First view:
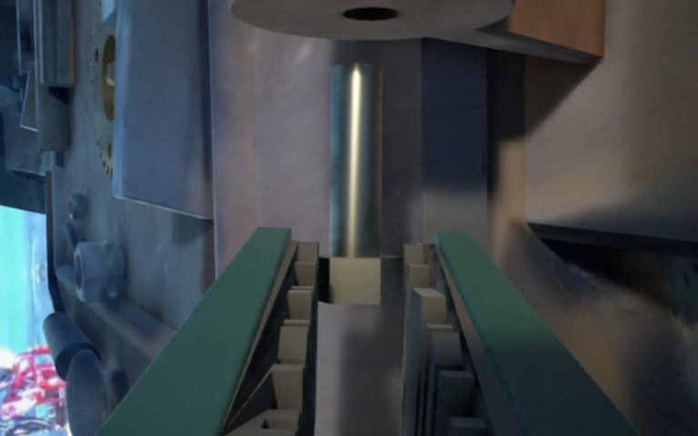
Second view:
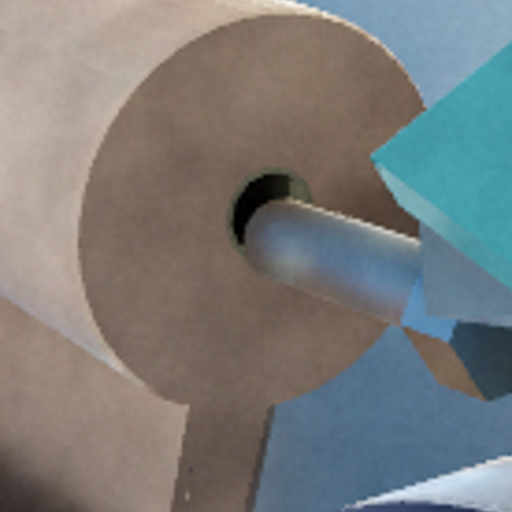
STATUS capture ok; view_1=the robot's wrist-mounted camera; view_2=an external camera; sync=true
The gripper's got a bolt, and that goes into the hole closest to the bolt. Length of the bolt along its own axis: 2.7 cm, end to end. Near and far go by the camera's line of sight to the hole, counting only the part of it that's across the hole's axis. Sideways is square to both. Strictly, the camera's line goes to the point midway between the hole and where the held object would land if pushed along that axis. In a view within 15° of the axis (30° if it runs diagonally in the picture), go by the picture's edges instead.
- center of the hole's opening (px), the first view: (371, 14)
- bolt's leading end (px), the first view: (356, 68)
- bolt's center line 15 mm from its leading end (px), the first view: (355, 196)
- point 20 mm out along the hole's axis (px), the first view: (370, 190)
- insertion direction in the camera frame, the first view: [0.00, -1.00, -0.08]
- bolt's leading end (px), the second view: (277, 238)
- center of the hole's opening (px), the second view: (270, 214)
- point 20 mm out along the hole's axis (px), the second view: (418, 285)
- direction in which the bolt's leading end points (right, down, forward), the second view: [-0.70, -0.17, 0.69]
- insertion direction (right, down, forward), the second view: [-0.65, -0.23, 0.72]
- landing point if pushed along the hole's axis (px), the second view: (238, 218)
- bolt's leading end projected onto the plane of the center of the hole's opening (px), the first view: (356, 18)
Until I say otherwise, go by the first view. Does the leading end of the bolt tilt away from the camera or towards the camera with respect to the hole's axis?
away
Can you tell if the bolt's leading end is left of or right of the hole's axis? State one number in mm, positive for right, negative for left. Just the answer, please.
-2
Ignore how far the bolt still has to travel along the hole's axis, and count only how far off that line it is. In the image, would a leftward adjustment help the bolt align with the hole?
No
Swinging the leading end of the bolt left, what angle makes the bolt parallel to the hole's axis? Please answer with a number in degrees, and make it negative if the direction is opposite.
0
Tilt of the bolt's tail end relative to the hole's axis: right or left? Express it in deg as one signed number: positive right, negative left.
0
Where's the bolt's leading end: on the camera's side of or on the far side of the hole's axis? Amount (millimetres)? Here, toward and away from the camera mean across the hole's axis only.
2 mm to the far side
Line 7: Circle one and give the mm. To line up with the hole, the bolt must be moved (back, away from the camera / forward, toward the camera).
Forward, toward the camera, 2 mm
